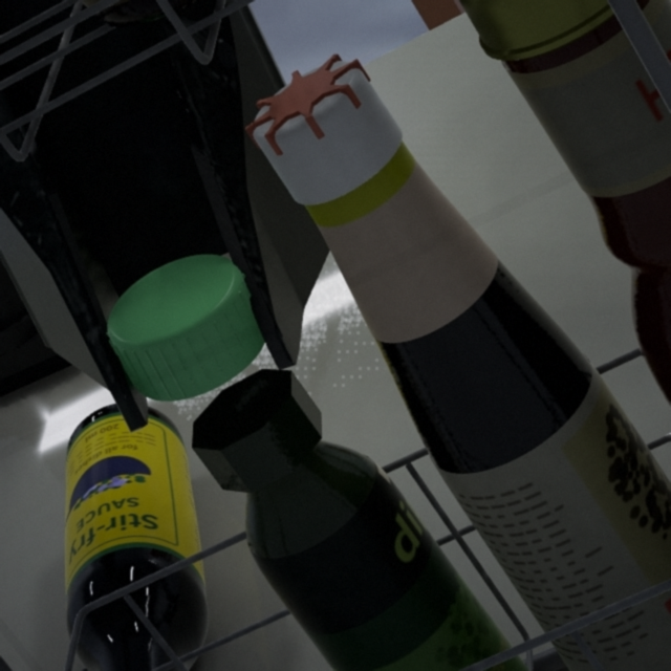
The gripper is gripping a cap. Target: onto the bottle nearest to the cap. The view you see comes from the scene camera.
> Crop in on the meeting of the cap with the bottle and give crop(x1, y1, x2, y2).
crop(130, 260, 380, 510)
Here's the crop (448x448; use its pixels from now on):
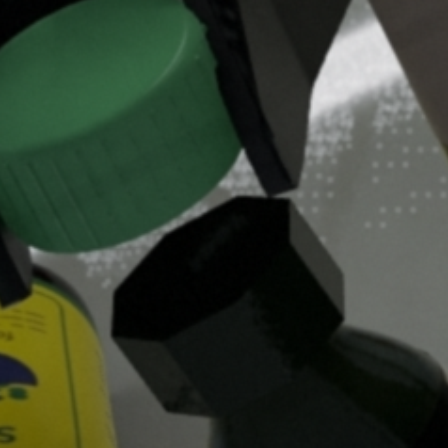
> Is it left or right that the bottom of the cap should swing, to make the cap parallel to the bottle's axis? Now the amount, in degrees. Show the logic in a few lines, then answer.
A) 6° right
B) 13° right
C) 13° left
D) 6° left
Bottom at (129, 168)
10 mm back along its center line: (98, 112)
If it were straight, that would be at (90, 113)
The difference has a component of 7.7 px right
At about 7.35 px/mm, that's 7.7 / 7.35 = 1.0 mm
Its top leans asin(1.0 / 10) = 6° that way, so its bottom points left
=> A
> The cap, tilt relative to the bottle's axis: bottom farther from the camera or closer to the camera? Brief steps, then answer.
Bottom at (129, 168)
10 mm back along its center line: (98, 112)
If it were straight, that would be at (90, 113)
The difference has a component of 3.2 px closer to the camera
At about 2.92 px/mm, that's 3.2 / 2.92 = 1.1 mm
Its top leans asin(1.1 / 10) = 6° that way, so its bottom points farther from the camera
=> farther
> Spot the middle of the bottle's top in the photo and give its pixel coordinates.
(198, 267)
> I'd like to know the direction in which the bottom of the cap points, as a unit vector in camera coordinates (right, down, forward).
[0.38, 0.76, 0.52]
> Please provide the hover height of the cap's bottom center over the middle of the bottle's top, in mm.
18.0 mm
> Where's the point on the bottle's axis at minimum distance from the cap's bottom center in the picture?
(130, 170)
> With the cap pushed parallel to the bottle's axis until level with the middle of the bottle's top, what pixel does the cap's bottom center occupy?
(197, 264)
